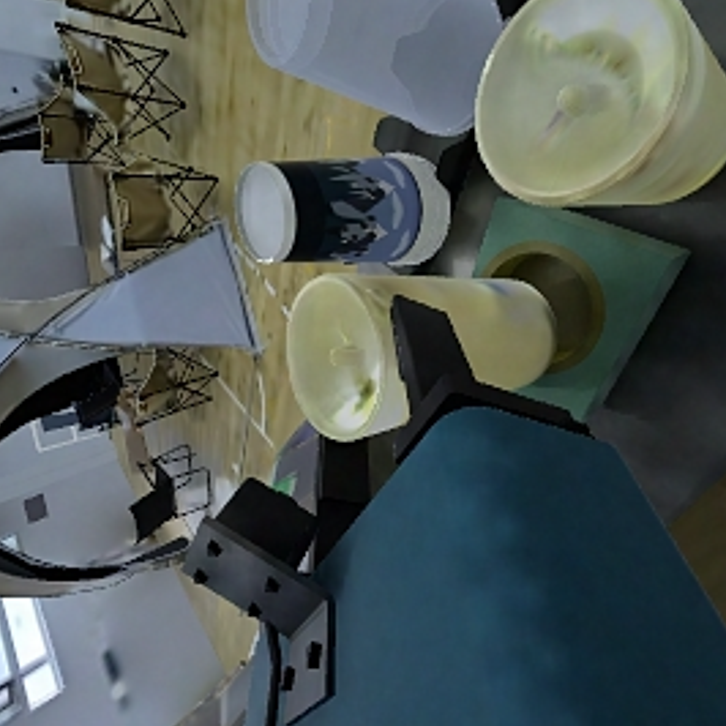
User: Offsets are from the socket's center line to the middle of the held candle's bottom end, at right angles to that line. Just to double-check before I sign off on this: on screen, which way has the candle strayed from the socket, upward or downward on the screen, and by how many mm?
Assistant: Downward, 7.9 mm
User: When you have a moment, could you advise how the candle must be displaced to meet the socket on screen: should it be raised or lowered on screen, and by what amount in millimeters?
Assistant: Raised, 7.9 mm
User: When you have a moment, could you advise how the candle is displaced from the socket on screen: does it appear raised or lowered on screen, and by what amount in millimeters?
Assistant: Lowered, 7.9 mm
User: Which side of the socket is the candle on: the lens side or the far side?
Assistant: the far side
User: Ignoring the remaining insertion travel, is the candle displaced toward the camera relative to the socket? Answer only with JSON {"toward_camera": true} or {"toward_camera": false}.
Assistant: {"toward_camera": false}
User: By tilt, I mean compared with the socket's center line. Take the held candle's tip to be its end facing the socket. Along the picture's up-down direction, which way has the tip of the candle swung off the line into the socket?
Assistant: Downward
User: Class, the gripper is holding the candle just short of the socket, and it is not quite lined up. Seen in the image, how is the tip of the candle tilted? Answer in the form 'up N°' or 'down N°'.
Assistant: down 9°
